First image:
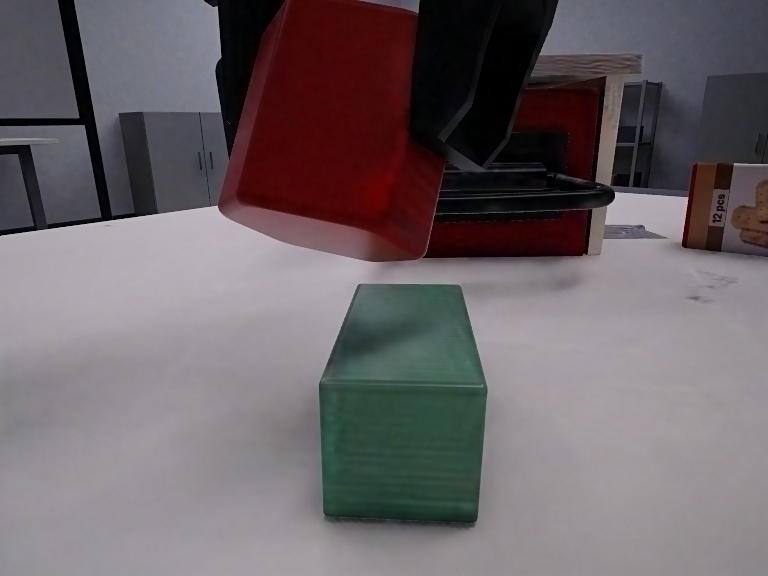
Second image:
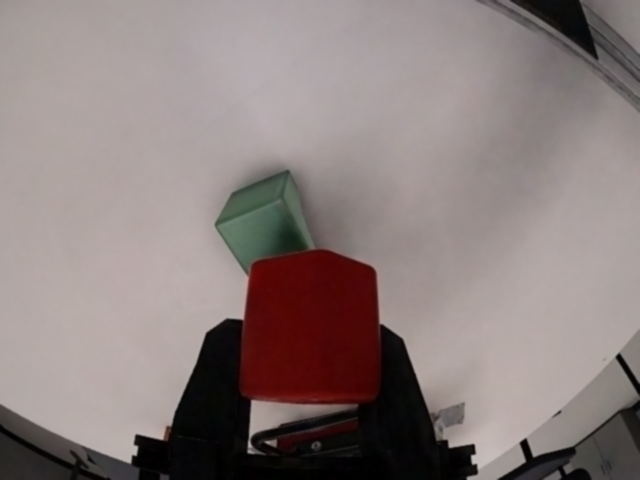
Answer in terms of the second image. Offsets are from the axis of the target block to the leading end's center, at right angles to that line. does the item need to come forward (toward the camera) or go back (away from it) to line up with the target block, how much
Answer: back, 14.8 mm
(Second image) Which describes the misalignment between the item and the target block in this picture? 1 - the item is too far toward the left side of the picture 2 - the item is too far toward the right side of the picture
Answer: 2
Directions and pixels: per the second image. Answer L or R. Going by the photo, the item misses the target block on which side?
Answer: R
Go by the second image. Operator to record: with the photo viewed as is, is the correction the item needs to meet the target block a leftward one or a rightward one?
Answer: Leftward
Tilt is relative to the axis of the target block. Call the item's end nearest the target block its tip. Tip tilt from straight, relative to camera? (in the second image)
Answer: 27° toward the camera.
